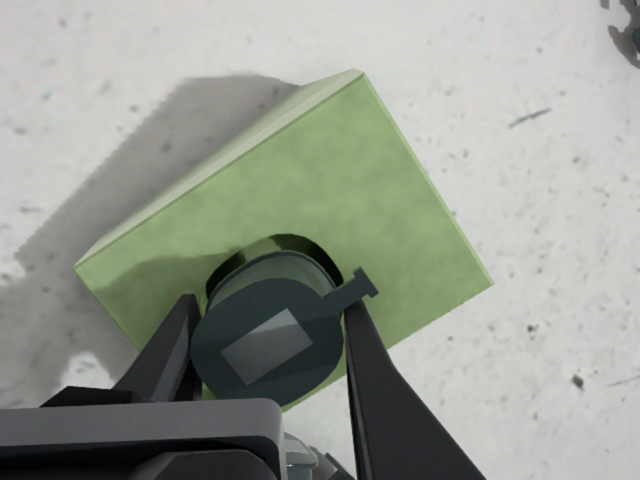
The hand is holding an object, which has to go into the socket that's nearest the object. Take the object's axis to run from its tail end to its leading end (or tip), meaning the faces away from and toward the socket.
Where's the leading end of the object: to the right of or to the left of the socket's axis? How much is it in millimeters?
0.1 mm right

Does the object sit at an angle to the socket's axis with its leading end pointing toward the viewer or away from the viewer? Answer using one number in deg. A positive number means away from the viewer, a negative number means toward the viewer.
-1

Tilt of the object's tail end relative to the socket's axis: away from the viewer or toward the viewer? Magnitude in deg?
1° away

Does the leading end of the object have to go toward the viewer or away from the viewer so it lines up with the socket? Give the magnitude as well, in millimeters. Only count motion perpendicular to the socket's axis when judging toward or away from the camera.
0.1 mm toward

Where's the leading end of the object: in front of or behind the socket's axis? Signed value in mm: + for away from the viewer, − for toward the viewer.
0.1

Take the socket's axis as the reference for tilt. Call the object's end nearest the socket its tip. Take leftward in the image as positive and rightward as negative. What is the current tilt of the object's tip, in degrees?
-3°

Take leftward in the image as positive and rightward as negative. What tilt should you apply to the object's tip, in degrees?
3°

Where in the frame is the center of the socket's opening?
(273, 301)

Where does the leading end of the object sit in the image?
(273, 311)

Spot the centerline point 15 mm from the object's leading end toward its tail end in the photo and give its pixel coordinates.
(268, 337)

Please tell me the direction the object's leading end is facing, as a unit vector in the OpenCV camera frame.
[0.01, -0.28, 0.96]

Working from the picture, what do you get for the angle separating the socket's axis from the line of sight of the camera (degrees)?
21

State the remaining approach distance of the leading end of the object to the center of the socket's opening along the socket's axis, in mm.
6.6 mm

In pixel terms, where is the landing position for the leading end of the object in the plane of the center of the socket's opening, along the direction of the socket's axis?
(274, 302)

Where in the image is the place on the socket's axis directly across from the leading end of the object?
(273, 311)
